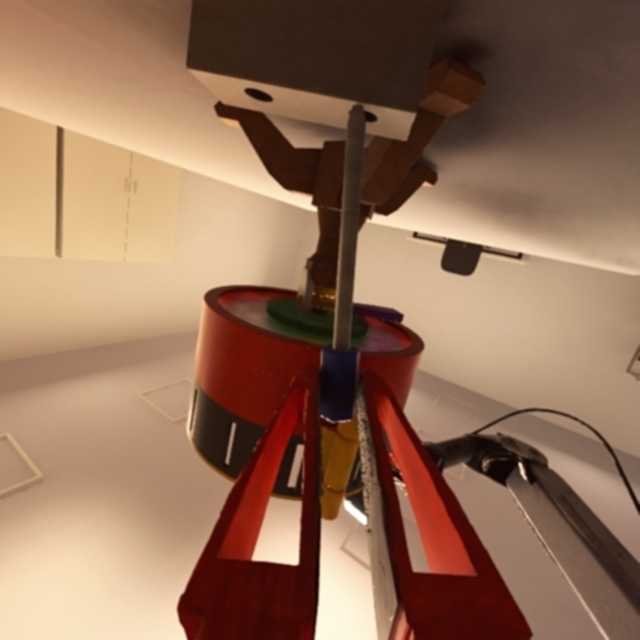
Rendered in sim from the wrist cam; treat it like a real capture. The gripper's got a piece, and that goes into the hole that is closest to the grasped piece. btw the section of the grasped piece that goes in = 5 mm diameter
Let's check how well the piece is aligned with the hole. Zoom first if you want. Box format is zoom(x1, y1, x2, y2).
zoom(280, 30, 470, 220)
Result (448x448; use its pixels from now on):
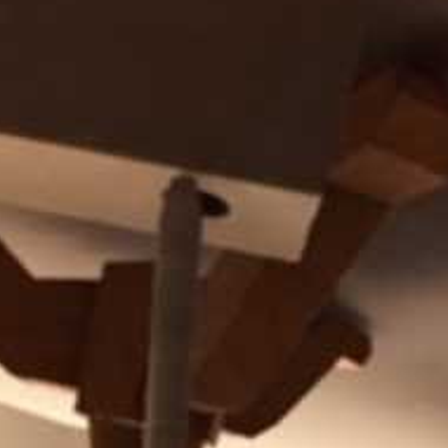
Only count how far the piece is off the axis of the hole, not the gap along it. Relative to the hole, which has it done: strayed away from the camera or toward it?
toward
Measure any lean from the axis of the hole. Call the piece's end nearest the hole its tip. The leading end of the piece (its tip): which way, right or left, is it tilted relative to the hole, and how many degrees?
Left, 10°
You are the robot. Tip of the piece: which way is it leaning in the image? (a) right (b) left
b
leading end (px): [183, 180]
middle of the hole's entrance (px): [195, 203]
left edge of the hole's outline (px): [161, 194]
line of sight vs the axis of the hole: 72 degrees
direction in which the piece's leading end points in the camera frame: [0.05, -0.98, -0.21]
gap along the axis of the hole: 1.2 mm
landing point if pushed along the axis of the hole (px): [185, 169]
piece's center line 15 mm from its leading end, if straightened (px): [150, 324]
